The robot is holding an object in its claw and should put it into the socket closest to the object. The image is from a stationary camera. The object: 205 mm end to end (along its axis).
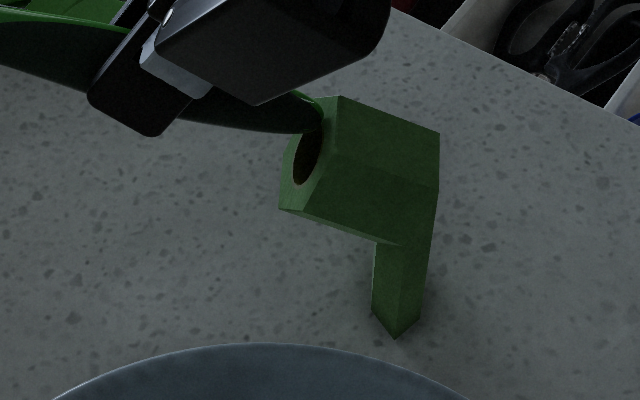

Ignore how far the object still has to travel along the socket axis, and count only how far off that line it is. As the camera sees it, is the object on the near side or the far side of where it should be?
the near side
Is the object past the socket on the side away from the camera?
No
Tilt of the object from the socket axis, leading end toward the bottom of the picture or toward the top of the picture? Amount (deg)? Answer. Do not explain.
up, 5°
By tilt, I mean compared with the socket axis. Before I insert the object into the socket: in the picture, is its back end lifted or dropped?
Dropped
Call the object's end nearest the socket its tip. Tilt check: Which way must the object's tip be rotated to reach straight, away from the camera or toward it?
The tip must be rotated 5° away from the camera.
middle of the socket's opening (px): (307, 152)
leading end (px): (323, 119)
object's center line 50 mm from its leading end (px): (146, 73)
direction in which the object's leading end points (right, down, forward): [0.93, 0.23, 0.28]
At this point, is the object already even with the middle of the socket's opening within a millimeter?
yes
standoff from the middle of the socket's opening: 1 mm
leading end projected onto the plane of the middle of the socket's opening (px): (324, 120)
